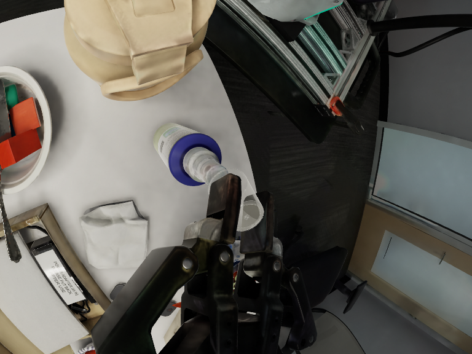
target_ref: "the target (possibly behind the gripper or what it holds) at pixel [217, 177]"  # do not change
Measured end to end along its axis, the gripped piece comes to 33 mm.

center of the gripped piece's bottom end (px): x=228, y=186
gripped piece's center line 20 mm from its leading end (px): x=238, y=204
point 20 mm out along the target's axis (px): x=229, y=186
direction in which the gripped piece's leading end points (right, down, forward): [-0.34, -0.47, 0.81]
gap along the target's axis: 15 mm
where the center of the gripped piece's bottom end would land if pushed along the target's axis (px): x=219, y=179
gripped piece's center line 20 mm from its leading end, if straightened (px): x=242, y=198
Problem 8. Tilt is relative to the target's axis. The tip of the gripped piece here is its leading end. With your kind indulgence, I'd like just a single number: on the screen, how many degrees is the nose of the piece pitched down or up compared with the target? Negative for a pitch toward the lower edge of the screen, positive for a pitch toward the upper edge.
+10°
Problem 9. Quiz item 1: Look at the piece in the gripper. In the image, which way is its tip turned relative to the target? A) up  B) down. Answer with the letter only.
A
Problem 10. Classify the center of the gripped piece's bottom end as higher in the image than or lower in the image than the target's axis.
lower
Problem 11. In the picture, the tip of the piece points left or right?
right
